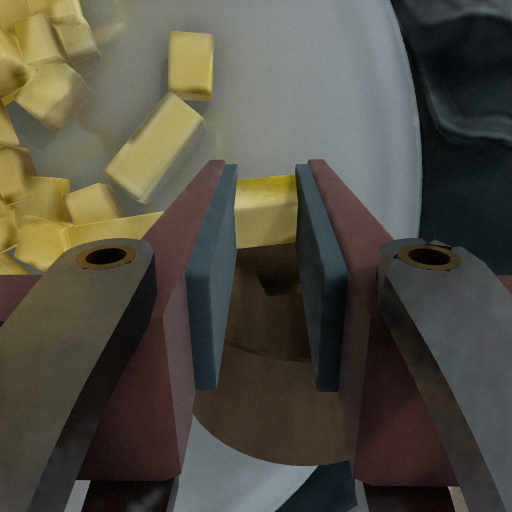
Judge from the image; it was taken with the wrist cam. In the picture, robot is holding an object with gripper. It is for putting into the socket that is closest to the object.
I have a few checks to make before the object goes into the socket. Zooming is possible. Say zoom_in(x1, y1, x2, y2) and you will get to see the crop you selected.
zoom_in(110, 130, 370, 390)
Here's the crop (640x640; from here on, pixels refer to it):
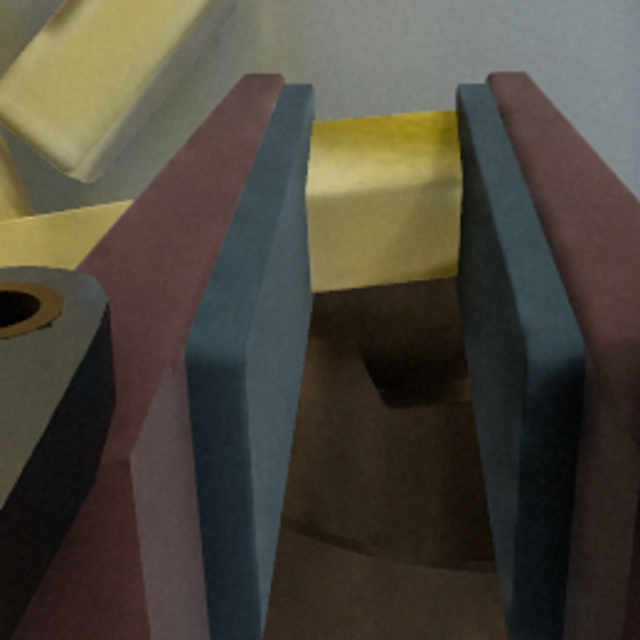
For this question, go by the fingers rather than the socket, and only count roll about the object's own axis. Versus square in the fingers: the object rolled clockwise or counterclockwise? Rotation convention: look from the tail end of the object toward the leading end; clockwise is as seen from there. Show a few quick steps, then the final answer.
Across its leading end, its midline runs from (279, 258) to (467, 237)
Square in the fingers, that would run from (278, 245) to (471, 251)
So it's rolled about 13° counterclockwise
Answer: counterclockwise
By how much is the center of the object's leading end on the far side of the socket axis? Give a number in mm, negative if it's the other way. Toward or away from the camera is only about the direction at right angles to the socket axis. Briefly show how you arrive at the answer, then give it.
Leading end at (375, 248), socket at (467, 359)
Gap along the axis ≈ 9.8 mm
Pushed straight in, it lands at (372, 331)
Its miss has a component of 22.5 px away from the camera
Scale that way ≈ 4.77 px/mm
Offset = 22.5 / 4.77 = 4.7 mm
Answer: +4.7
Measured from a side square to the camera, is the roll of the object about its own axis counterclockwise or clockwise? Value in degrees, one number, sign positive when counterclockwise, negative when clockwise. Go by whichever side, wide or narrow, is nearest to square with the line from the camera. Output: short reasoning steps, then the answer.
Across its leading end, its midline runs from (279, 258) to (467, 237)
Square to the camera, that would run from (279, 243) to (471, 252)
So it's rolled about 15° counterclockwise
Answer: +15
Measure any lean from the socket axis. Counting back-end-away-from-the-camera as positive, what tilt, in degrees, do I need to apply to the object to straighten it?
12 degrees
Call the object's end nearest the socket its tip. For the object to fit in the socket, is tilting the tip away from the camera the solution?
No
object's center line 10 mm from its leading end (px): (378, 164)
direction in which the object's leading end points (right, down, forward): [-0.03, 0.77, 0.64]
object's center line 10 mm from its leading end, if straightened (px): (377, 155)
